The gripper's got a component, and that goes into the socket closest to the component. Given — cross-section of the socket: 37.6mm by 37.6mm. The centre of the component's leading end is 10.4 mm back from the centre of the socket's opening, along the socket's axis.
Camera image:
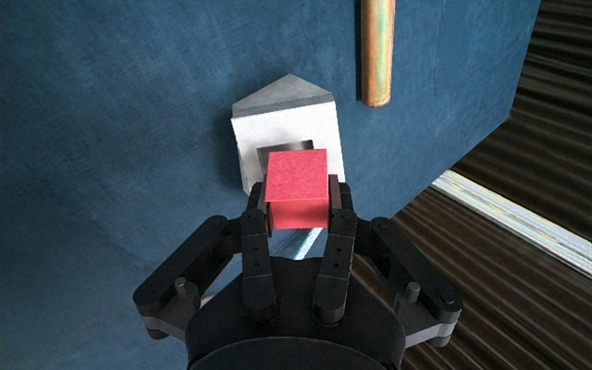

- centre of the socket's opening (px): [289, 169]
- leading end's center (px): [300, 166]
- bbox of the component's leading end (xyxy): [268, 147, 329, 183]
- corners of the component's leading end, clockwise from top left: [268, 151], [326, 147], [329, 180], [278, 183]
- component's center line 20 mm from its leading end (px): [300, 193]
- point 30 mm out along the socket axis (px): [286, 189]
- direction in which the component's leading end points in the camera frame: [0.03, -0.84, 0.55]
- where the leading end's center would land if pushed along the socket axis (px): [301, 160]
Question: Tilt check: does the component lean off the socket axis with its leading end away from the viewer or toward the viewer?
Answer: toward
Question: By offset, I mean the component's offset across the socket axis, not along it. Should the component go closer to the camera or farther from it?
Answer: Farther
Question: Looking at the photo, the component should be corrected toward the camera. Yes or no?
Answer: No
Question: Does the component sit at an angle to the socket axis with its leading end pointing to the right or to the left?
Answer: left
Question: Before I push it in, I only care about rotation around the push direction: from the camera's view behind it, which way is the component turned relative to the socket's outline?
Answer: Clockwise
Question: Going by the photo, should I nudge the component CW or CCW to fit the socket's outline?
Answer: Nudge it 4° CCW.
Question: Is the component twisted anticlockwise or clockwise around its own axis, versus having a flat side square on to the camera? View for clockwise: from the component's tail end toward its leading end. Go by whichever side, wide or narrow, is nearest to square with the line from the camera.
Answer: anticlockwise
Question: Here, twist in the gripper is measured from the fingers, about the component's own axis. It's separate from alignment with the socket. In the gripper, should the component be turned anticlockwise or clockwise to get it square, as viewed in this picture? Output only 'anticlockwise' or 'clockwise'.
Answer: clockwise
